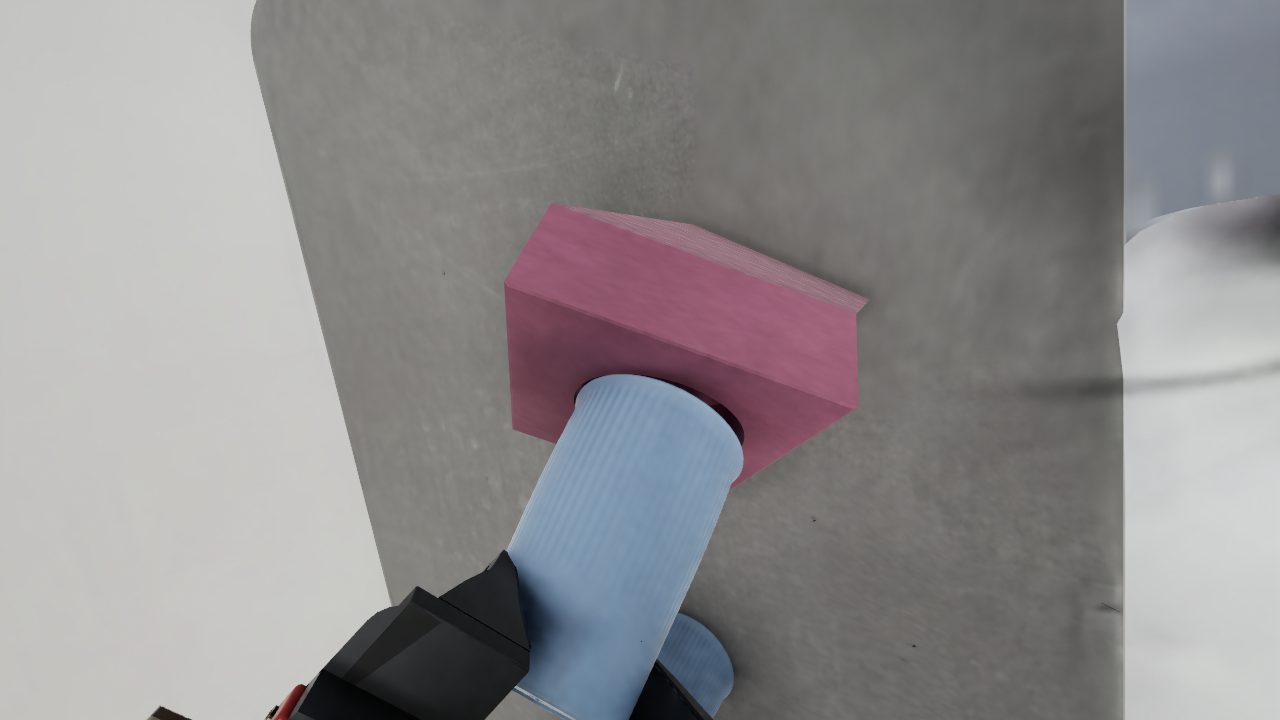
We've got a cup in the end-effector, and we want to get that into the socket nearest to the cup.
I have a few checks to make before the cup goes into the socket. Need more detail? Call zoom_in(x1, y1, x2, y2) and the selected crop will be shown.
zoom_in(370, 210, 880, 720)
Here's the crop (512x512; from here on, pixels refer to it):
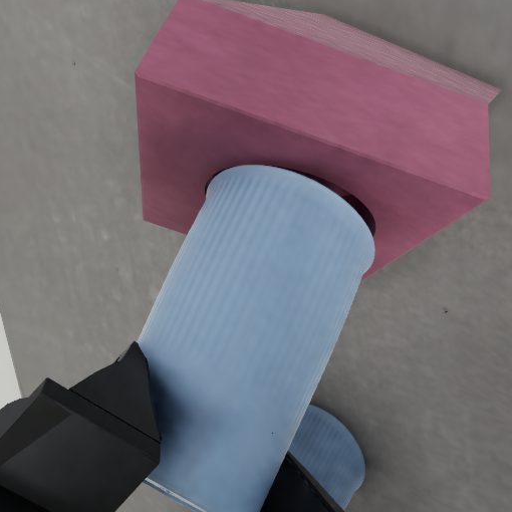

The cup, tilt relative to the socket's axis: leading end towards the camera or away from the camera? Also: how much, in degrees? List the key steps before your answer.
If it were straight, the cup would be seen about 66° from end-on
It's seen about 58° from end-on
Its tail end leans 66 - 58 = 8° towards the camera, so its leading end points away from the camera
Answer: 8° away

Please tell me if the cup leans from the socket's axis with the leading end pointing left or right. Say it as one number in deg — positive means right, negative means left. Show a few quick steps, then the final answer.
Leading end at (286, 227)
50 mm back along its center line: (243, 324)
If it were straight, that would be at (258, 335)
The difference has a component of 17.7 px left
At about 2.46 px/mm, that's 17.7 / 2.46 = 7.2 mm
Its tail end leans asin(7.2 / 50) = 8° that way, so its leading end points right
Answer: 8

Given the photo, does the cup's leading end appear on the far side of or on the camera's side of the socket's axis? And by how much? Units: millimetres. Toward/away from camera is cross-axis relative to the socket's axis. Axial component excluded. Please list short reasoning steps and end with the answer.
Leading end at (286, 227), socket at (287, 214)
Gap along the axis ≈ 9.3 mm
Pushed straight in, it lands at (291, 210)
Its miss has a component of 4.8 px towards the camera
Scale that way ≈ 0.9 px/mm
Offset = 4.8 / 0.9 = 5.3 mm
Answer: 5.3 mm to the camera's side

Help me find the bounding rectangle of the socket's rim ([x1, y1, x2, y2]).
[205, 164, 375, 253]

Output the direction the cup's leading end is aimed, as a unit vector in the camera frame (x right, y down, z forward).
[0.37, -0.67, 0.64]
